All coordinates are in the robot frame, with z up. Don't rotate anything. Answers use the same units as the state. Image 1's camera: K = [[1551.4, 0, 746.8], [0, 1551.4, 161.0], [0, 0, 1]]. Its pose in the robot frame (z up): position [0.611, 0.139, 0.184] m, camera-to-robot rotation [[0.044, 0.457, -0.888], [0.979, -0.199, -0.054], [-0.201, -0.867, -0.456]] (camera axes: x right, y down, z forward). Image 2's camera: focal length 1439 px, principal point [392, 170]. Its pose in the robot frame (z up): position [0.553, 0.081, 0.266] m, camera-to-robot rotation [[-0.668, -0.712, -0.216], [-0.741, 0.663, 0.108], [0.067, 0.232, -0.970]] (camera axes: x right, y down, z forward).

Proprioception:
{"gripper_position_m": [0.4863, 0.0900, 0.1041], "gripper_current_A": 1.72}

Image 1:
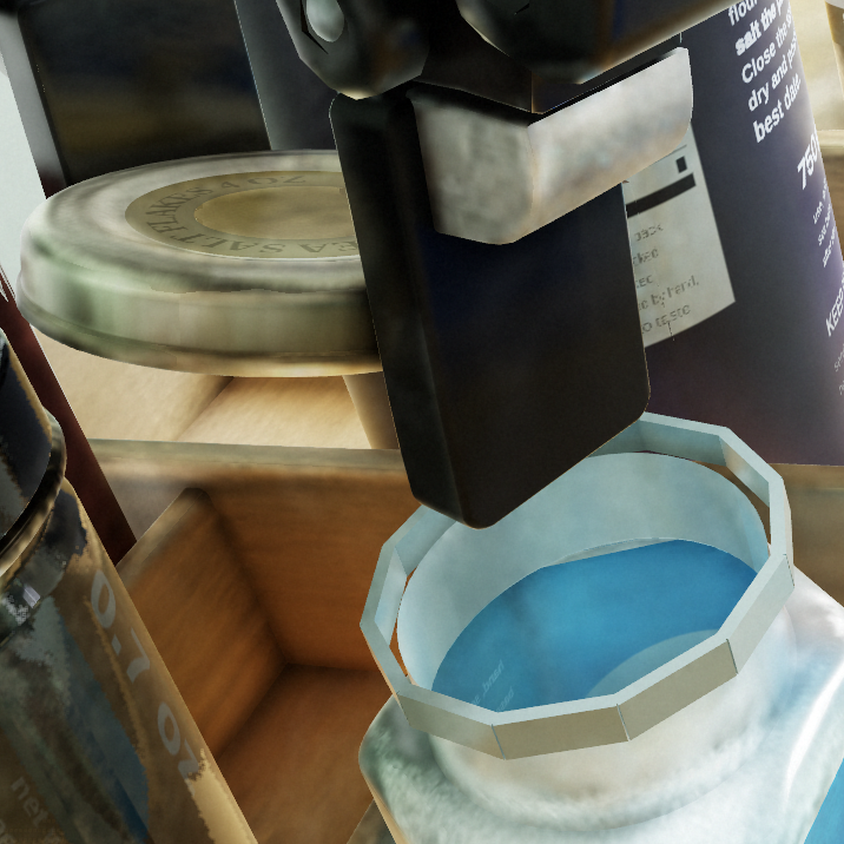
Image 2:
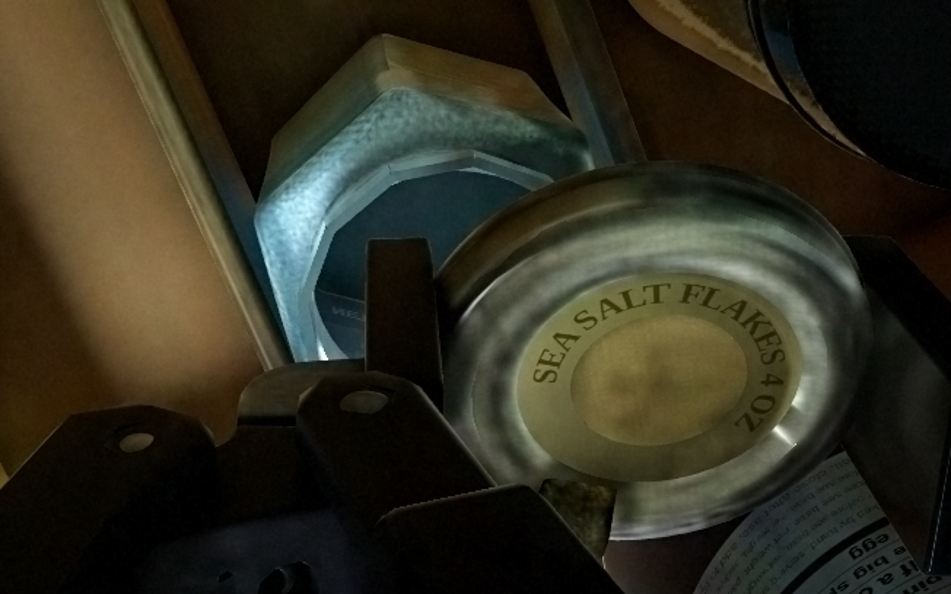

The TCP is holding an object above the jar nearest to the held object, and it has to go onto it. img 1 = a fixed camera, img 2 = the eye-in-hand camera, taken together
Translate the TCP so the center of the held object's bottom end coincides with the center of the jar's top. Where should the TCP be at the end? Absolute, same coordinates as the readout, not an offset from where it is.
[0.4920, 0.1067, 0.0722]

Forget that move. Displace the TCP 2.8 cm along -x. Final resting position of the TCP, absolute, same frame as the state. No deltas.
[0.4583, 0.0900, 0.1041]

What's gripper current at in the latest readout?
1.72 A
